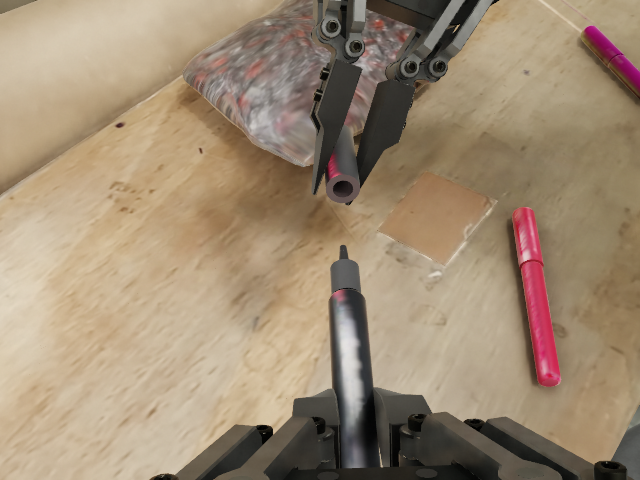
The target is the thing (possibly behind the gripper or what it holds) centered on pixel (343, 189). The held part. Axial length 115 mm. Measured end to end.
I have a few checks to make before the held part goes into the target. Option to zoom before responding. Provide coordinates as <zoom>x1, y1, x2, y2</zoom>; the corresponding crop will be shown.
<zoom>230, 130, 420, 320</zoom>
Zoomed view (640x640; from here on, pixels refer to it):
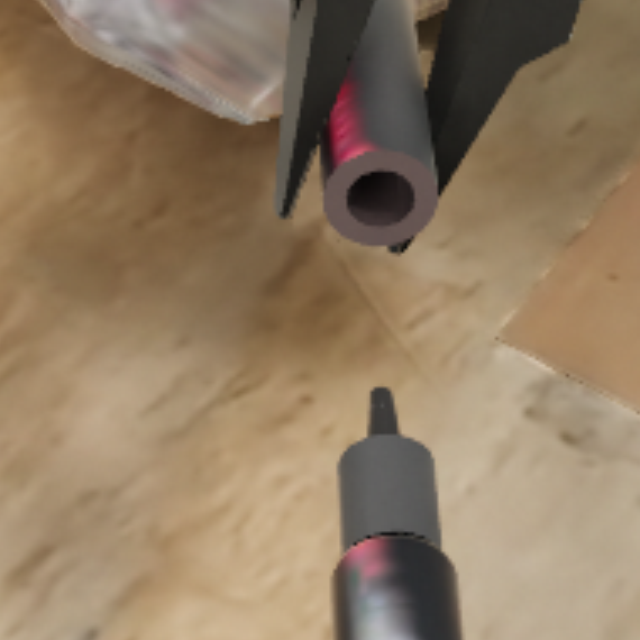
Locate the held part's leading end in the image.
[380, 393]
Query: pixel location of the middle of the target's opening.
[380, 198]
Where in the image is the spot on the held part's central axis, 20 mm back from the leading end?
[389, 516]
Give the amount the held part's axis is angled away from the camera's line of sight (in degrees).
46
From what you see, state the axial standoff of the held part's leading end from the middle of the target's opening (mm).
31.8
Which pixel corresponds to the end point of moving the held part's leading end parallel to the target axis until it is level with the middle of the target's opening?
[367, 244]
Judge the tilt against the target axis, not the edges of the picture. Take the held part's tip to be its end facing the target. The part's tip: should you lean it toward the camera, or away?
away
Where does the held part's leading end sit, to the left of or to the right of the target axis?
Left
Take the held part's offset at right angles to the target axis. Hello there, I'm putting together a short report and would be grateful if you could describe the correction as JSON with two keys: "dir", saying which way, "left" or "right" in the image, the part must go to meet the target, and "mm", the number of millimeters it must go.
{"dir": "right", "mm": 2.4}
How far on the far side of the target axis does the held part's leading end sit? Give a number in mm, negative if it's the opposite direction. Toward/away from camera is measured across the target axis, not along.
7.0
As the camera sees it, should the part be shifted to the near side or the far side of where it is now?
the near side
